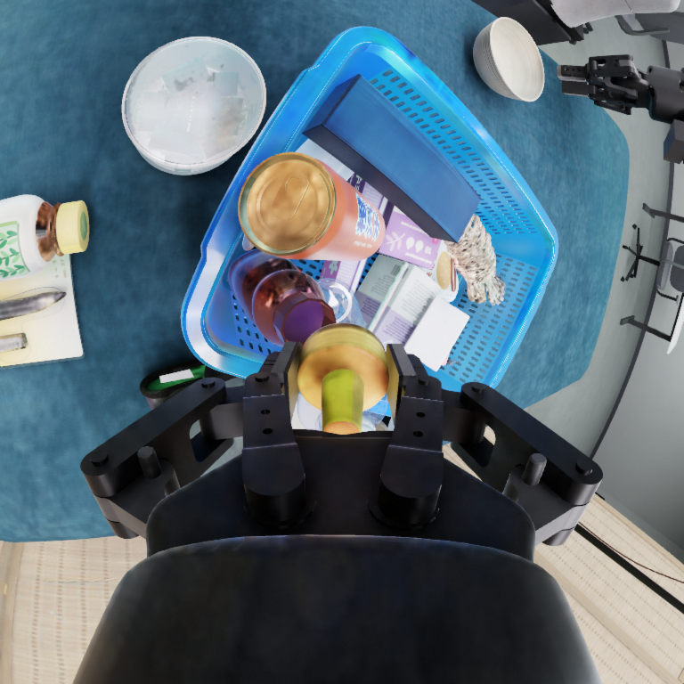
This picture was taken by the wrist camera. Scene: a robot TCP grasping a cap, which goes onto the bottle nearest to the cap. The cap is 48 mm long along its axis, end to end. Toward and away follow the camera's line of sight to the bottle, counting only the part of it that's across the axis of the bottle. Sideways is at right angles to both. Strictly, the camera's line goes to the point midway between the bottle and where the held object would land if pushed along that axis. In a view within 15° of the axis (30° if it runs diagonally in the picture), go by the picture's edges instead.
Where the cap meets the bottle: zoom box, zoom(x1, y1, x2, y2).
zoom(260, 280, 490, 510)
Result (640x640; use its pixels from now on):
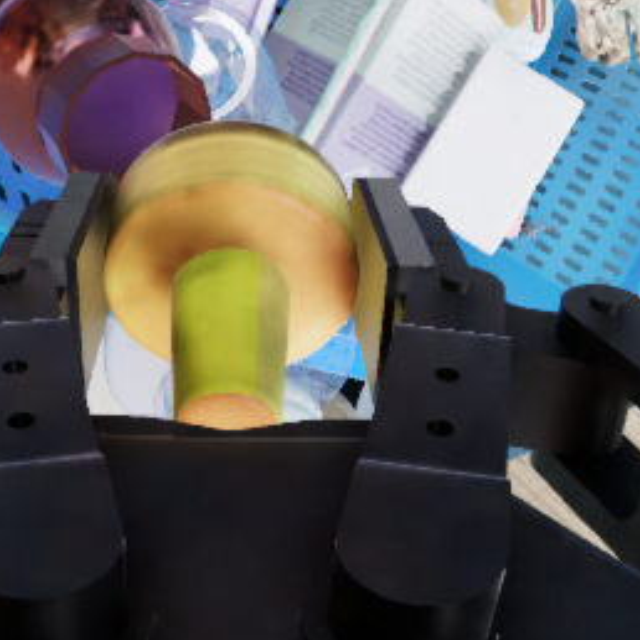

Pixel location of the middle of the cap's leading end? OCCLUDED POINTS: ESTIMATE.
[231, 217]

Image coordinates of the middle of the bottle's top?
[137, 131]

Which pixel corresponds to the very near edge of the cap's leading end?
[157, 136]

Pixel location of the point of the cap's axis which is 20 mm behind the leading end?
[230, 293]

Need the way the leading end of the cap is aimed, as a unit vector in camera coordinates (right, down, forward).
[0.01, -0.55, 0.83]

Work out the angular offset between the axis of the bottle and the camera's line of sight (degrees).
30

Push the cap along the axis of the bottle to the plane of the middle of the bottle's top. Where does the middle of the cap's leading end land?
[137, 132]

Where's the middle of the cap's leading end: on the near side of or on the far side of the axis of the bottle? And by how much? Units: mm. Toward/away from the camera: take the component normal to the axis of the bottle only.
0.3 mm to the far side

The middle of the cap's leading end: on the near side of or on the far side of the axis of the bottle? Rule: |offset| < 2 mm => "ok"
ok

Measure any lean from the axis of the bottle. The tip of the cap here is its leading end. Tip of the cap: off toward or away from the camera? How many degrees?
Away, 12°

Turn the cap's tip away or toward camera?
toward

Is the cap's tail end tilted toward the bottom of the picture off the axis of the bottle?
yes

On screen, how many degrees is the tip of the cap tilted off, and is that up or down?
27°, up
